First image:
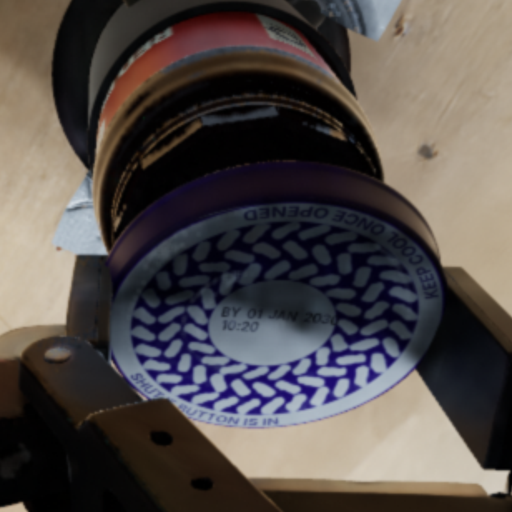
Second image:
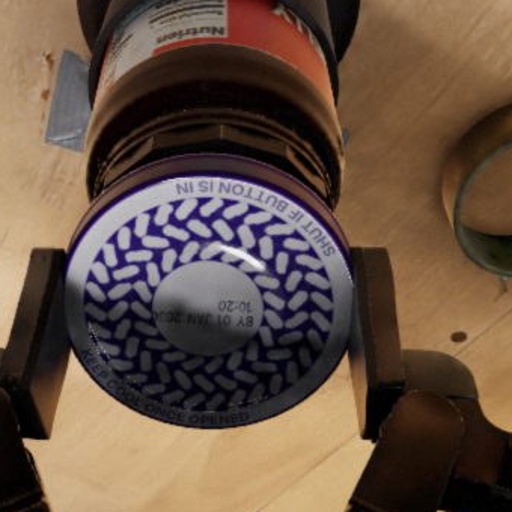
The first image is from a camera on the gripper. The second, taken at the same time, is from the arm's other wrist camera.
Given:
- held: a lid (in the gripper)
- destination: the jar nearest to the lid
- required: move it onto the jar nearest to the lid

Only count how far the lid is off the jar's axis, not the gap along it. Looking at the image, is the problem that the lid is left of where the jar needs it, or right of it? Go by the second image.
It's left of it.

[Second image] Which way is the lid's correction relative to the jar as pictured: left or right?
Right

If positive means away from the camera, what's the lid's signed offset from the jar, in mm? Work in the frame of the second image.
-1 mm

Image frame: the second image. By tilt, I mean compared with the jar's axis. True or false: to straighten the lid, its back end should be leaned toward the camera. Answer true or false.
false

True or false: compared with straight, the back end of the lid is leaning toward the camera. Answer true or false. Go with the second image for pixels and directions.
true

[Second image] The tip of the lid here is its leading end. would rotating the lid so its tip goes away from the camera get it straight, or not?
no
